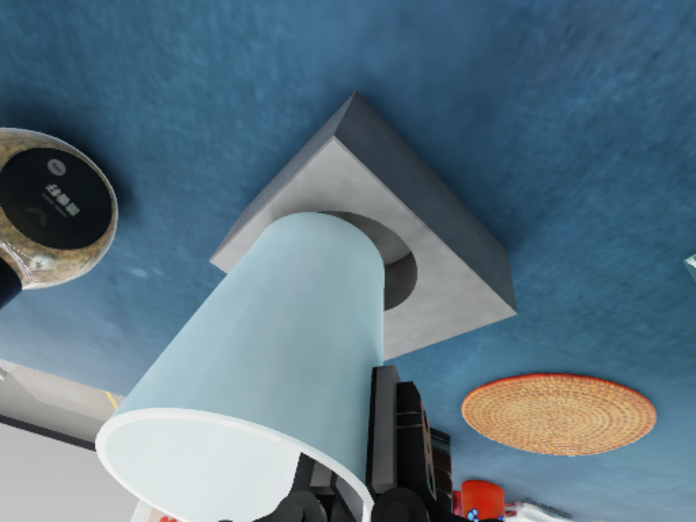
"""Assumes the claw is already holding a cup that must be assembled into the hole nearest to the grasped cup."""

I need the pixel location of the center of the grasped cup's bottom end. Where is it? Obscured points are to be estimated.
[318, 271]
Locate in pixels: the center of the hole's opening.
[344, 269]
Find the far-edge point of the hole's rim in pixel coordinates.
[329, 309]
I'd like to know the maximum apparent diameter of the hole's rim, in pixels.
145 px
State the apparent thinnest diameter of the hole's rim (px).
99 px
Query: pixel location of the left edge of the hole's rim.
[276, 246]
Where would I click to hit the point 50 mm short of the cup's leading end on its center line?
[289, 348]
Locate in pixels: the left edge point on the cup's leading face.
[254, 250]
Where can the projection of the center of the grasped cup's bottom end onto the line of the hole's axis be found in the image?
[341, 279]
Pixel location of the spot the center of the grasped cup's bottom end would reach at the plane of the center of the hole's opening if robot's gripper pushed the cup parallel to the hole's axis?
[322, 261]
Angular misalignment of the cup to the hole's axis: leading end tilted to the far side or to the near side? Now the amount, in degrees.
far side, 9°
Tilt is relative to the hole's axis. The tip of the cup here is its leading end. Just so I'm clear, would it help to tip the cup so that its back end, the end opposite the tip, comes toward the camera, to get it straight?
No
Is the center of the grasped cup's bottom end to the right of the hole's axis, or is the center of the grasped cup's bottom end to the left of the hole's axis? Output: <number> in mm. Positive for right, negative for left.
-12.5
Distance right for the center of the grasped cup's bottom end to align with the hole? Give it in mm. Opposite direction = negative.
12.5
